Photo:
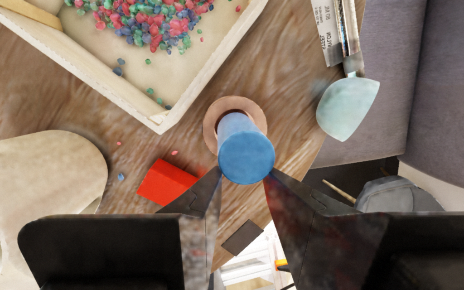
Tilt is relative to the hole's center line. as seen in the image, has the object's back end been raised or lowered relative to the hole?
it's been lowered.
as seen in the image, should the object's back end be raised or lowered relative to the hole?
it should be raised.
